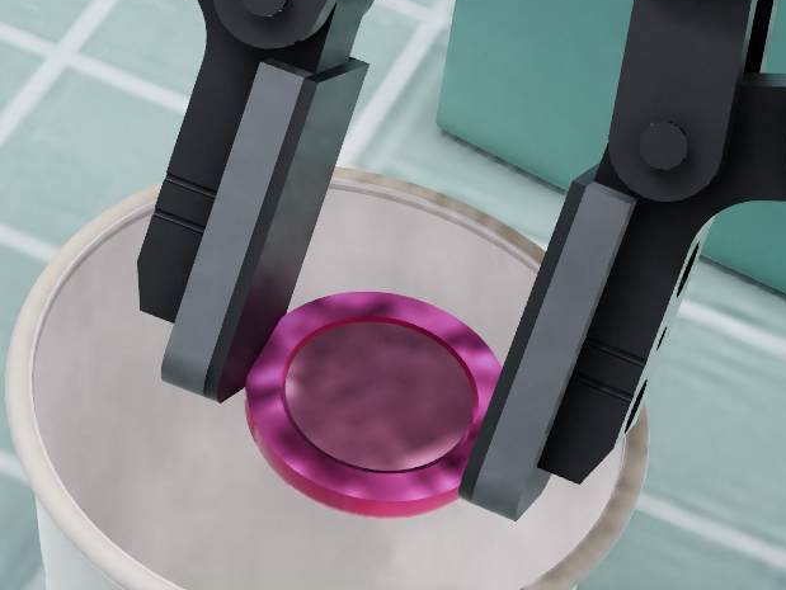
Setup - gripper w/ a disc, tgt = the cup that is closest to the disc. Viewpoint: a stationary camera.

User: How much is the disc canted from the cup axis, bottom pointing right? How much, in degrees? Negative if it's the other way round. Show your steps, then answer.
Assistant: Bottom at (373, 427)
10 mm back along its center line: (384, 370)
If it were straight, that would be at (383, 368)
The difference has a component of 1.5 px right
At about 9.11 px/mm, that's 1.5 / 9.11 = 0.2 mm
Its top leans asin(0.2 / 10) = 1° that way, so its bottom points left
Answer: -1
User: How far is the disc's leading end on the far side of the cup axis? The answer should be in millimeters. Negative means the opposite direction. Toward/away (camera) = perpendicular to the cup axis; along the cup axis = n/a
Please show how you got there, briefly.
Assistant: Bottom at (373, 427), cup at (334, 383)
Gap along the axis ≈ 1.8 mm
Pushed straight in, it lands at (371, 438)
Its miss has a component of 48.3 px toward the camera
Scale that way ≈ 6.7 px/mm
Offset = 48.3 / 6.7 = 7.2 mm
Answer: -7.2
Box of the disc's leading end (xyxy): [248, 332, 496, 527]
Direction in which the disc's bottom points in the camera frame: [-0.18, 0.70, 0.69]
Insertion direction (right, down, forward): [-0.17, 0.71, 0.68]
